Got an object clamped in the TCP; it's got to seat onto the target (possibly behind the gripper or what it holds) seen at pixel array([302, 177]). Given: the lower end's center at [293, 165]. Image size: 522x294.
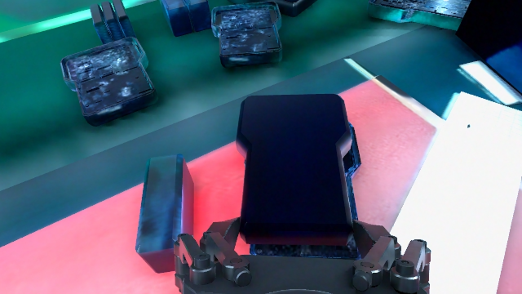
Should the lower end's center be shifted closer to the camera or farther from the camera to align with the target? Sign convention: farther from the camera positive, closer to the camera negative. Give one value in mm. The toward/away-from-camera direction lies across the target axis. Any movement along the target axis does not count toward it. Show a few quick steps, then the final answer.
Lower end at [293, 165], target at [302, 177]
Gap along the axis ≈ 6.4 mm
Pushed straight on, it lands at [293, 169]
Its miss has a component of 6.8 px farther from the camera
Scale that way ≈ 0.93 px/mm
Offset = 6.8 / 0.93 = 7.3 mm
Answer: -7.3
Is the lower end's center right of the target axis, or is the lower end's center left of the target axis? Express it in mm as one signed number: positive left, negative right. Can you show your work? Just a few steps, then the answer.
Lower end at [293, 165], target at [302, 177]
Gap along the axis ≈ 6.4 mm
Pushed straight on, it lands at [293, 169]
Its miss has a component of 10.2 px left
Scale that way ≈ 1.14 px/mm
Offset = 10.2 / 1.14 = 8.9 mm
Answer: 8.9
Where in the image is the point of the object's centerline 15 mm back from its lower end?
[293, 154]
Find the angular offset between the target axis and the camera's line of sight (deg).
35
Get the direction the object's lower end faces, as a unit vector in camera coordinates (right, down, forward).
[0.07, 0.65, 0.76]
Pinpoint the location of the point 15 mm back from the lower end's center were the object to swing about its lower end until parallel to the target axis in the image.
[293, 154]
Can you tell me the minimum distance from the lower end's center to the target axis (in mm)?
11.5
